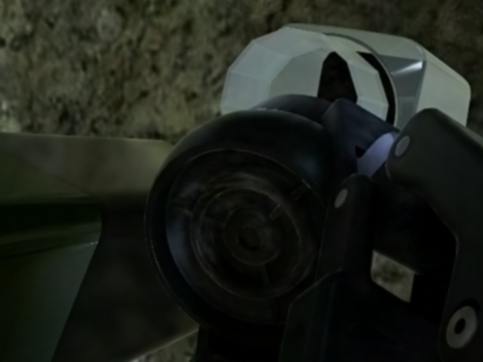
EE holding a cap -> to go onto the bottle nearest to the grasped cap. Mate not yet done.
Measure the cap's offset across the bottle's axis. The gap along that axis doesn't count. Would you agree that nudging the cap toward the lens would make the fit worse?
Yes
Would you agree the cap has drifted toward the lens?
Yes
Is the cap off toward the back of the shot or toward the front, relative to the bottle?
Toward the front
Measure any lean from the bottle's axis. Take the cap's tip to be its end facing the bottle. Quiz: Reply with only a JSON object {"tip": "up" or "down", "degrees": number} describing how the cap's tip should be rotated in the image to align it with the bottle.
{"tip": "down", "degrees": 20}
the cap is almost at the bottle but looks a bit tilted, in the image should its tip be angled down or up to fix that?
its tip should be angled down.
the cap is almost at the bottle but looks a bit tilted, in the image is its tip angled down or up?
its tip is angled up.
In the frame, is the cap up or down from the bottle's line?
It's down from the line in the frame.
